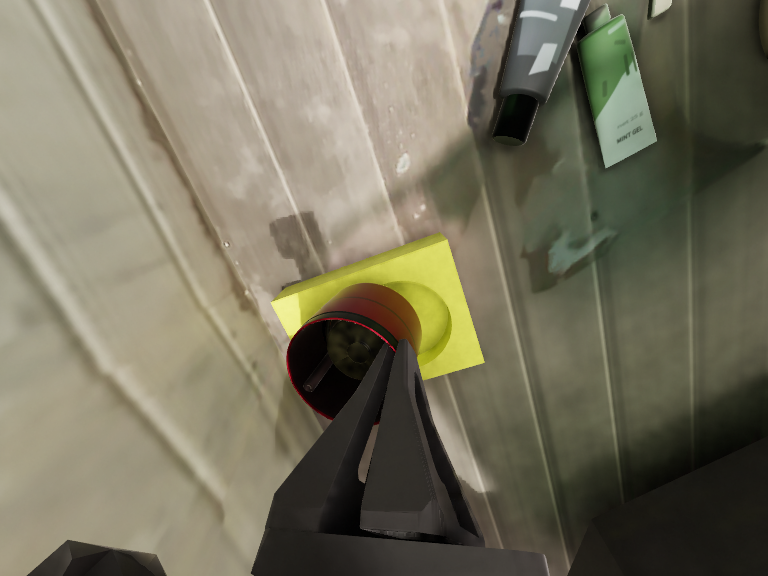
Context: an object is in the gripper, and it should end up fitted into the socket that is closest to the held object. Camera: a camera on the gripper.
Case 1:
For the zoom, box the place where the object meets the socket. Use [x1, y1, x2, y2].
[230, 180, 500, 450]
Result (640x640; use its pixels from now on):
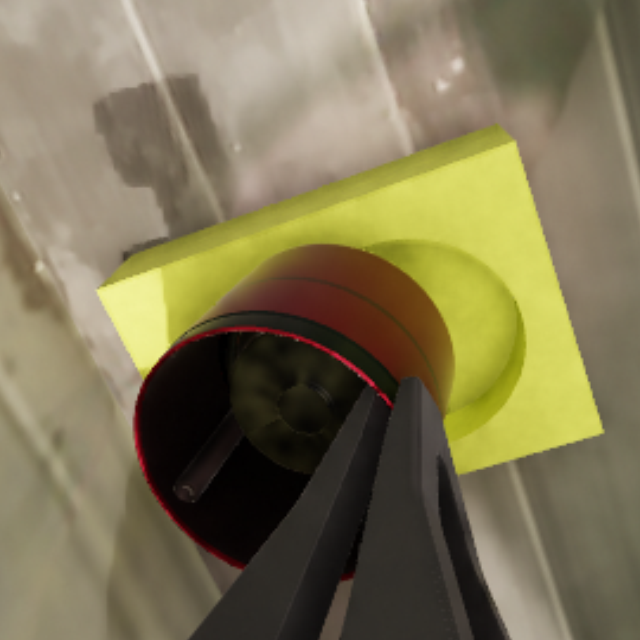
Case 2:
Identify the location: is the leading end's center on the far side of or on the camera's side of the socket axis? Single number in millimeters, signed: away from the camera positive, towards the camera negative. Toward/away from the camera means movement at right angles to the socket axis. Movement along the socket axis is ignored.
-2.8
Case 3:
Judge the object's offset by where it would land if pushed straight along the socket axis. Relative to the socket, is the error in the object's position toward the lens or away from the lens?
Toward the lens
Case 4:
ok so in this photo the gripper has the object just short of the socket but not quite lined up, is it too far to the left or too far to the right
too far to the left
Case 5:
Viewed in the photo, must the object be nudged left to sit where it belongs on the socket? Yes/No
No
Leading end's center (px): [337, 353]
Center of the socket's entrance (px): [408, 350]
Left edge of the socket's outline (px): [291, 345]
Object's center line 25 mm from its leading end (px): [308, 401]
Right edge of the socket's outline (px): [525, 354]
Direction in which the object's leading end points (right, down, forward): [0.25, -0.34, 0.91]
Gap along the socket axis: 9.4 mm
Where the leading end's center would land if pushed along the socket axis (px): [339, 338]
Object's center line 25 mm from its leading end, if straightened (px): [330, 400]
